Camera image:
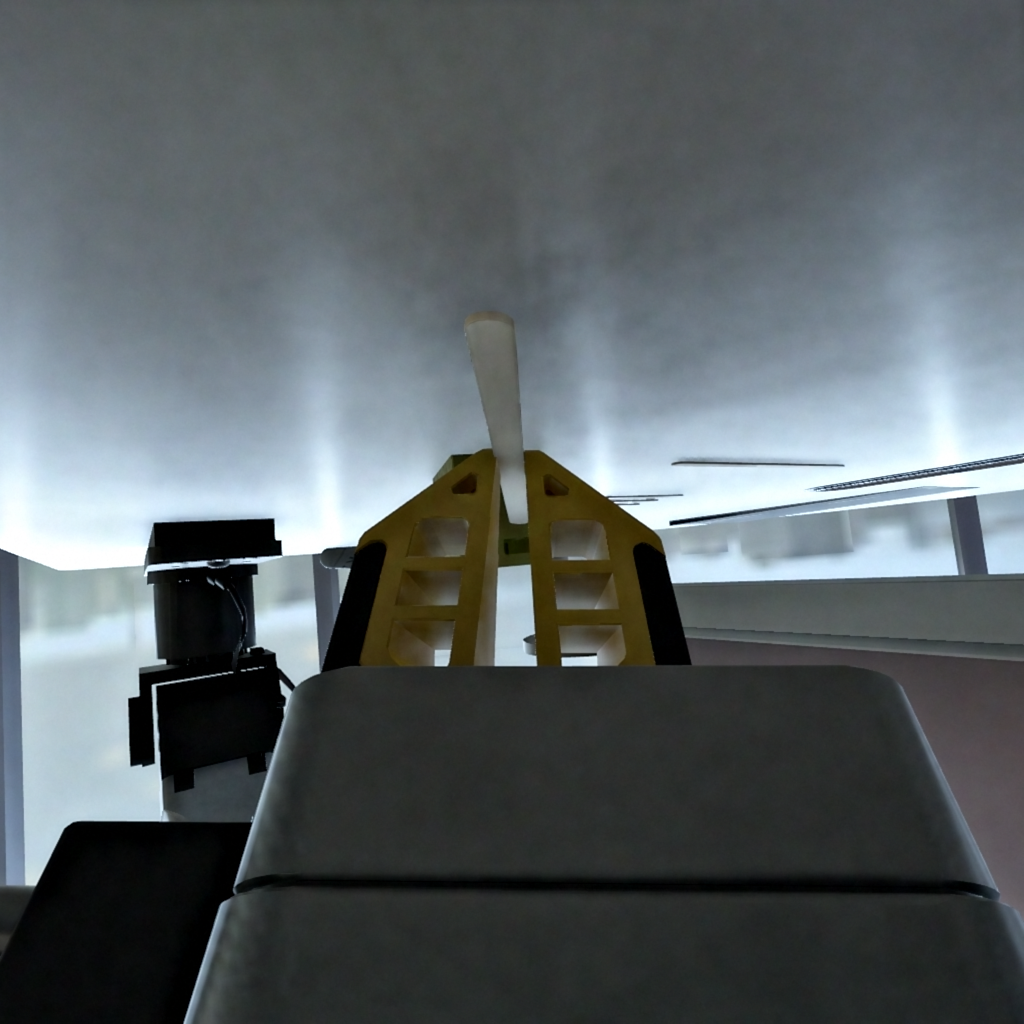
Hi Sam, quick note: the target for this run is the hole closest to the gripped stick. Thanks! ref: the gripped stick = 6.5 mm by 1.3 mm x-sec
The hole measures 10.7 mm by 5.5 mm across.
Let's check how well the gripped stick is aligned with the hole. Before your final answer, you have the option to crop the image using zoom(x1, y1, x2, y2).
zoom(470, 490, 570, 590)
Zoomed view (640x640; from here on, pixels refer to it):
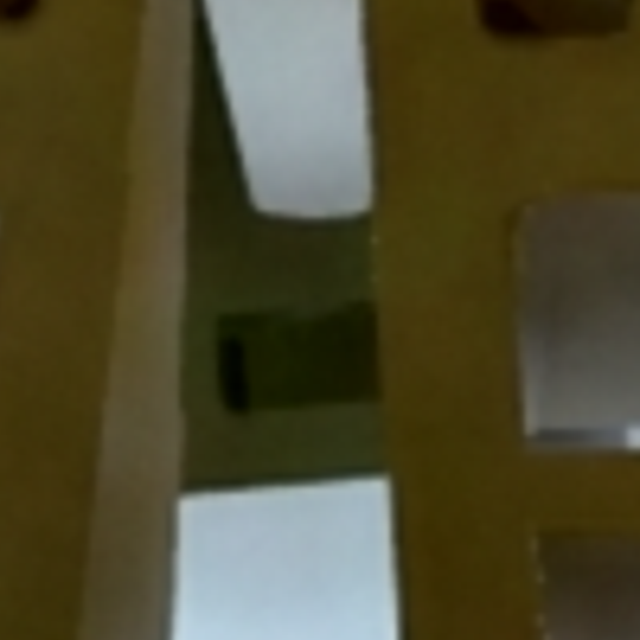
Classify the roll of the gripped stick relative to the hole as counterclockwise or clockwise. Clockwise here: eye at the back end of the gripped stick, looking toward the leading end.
clockwise
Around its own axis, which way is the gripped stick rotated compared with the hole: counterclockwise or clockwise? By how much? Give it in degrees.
clockwise, 6 degrees
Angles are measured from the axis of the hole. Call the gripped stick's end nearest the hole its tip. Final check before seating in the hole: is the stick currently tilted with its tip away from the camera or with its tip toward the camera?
It is tilted with its tip 15° away from the camera.
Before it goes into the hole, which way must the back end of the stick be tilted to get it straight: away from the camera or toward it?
The back end must be tilted 15° away from the camera.
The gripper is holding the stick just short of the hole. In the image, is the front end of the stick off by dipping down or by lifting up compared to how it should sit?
down
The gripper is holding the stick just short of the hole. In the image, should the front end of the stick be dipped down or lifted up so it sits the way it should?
up
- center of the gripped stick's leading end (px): (314, 204)
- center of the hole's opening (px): (310, 356)
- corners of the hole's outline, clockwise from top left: (212, 314), (397, 299), (407, 398), (221, 414)
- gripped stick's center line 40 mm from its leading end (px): (289, 44)
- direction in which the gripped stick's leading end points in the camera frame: [0.04, 0.20, 0.98]
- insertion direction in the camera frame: [-0.25, 0.10, 0.96]
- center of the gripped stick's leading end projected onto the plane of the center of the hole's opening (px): (300, 209)
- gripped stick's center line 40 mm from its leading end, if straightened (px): (546, 127)
